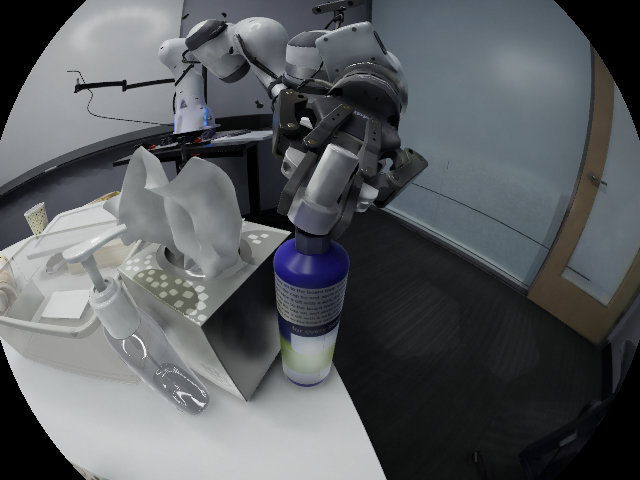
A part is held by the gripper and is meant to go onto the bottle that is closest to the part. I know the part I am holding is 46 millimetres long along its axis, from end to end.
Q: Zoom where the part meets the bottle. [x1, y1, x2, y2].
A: [240, 130, 390, 280]
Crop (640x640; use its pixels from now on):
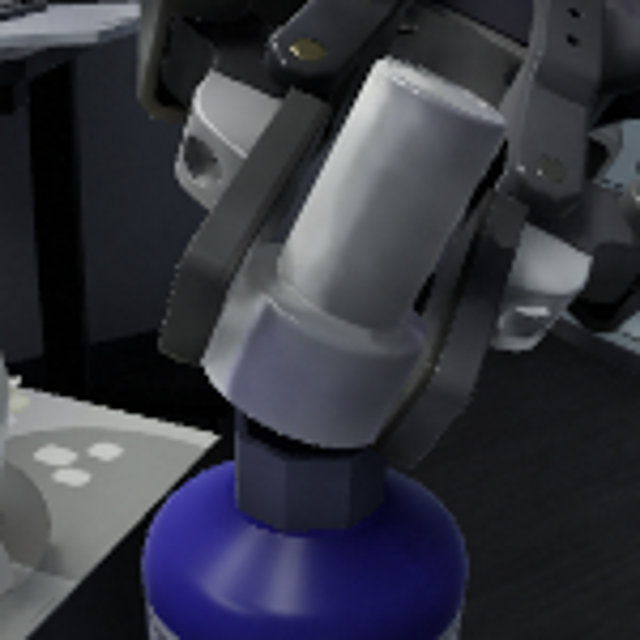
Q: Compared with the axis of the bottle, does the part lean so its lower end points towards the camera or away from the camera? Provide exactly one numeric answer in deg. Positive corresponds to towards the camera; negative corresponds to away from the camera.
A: -4.5
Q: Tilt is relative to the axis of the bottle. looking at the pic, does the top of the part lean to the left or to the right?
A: right
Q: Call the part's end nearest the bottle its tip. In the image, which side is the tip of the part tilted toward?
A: Left
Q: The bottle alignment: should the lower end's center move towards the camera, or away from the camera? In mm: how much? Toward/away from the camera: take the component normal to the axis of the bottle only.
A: 0.1 mm away
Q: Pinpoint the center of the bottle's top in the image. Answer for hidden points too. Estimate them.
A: (310, 420)
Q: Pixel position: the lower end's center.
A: (294, 383)
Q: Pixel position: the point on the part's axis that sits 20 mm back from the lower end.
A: (354, 264)
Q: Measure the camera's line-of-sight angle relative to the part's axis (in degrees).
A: 61.6
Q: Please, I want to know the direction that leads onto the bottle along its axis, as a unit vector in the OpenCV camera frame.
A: [-0.05, 0.86, 0.52]
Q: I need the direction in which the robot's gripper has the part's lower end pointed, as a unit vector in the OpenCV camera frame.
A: [-0.42, 0.74, 0.52]
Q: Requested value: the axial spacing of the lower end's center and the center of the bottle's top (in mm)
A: 6.0
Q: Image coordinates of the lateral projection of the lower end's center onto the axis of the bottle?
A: (312, 383)
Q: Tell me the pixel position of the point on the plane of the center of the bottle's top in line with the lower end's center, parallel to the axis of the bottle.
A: (293, 420)
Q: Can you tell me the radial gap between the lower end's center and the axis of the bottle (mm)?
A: 2.5
